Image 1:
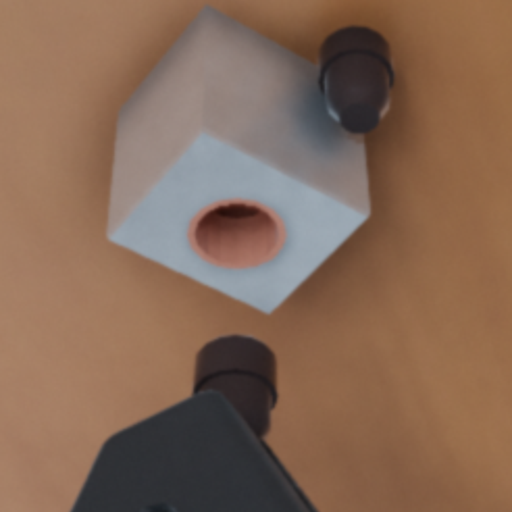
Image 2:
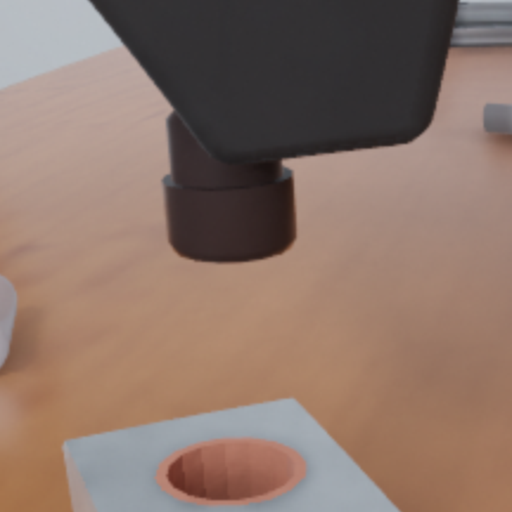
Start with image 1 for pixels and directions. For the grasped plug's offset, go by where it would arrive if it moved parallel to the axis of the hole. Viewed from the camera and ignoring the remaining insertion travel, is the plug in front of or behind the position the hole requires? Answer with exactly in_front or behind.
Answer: behind

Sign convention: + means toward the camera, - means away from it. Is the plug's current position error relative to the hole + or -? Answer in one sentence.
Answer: The error is -.
